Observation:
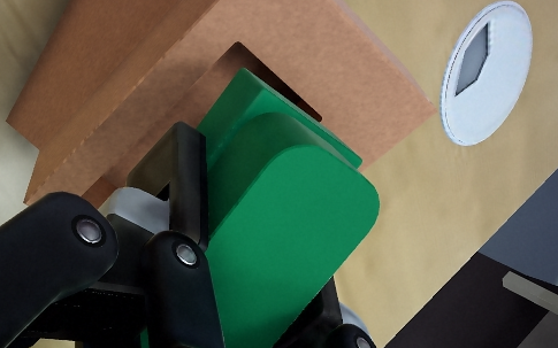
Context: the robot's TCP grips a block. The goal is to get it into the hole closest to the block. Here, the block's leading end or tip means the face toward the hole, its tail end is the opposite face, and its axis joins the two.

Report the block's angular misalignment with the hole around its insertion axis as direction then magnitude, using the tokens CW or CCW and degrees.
CCW 5
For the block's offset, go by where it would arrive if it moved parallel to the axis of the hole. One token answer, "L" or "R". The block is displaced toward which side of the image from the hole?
R
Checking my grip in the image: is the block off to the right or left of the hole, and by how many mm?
Right, 3.4 mm
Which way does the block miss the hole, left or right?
right
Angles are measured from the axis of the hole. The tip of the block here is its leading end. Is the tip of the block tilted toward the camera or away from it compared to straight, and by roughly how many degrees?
Away from the camera, 10°
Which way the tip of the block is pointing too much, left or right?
It points too much to the left.
